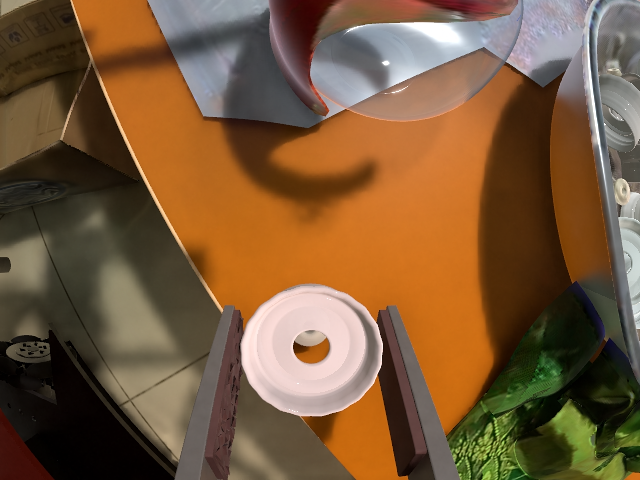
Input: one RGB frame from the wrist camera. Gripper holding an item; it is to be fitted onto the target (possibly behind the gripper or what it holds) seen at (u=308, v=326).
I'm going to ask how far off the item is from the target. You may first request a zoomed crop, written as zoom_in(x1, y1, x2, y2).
zoom_in(240, 250, 390, 400)
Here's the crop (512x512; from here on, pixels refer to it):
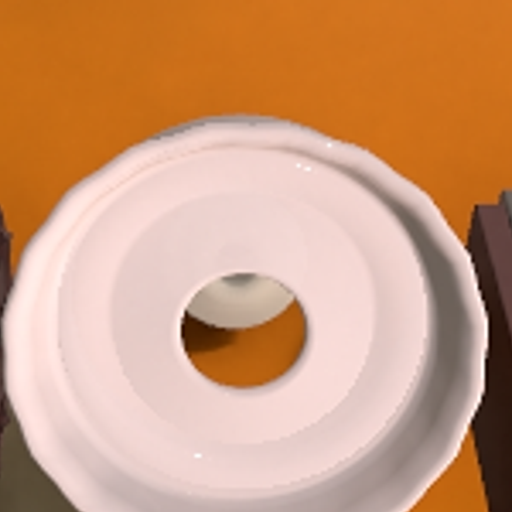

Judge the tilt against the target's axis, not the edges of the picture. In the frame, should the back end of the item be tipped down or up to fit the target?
up

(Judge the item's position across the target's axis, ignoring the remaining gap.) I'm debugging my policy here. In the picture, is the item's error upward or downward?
Downward

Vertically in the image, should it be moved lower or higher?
Higher

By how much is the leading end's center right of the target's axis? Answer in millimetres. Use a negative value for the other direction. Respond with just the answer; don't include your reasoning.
+0.5

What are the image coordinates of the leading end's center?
[239, 291]

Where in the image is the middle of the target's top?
[234, 261]

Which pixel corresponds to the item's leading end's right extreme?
[418, 286]

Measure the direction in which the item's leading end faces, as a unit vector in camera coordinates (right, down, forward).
[-0.05, -0.02, 1.00]

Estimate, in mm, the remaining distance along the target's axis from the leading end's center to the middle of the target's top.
Hard to tell from nearly end-on: probably 0 to 8 mm. A side view would settle it.

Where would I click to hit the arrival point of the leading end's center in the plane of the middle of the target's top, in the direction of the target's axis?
[239, 288]

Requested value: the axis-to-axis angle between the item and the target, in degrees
3 degrees
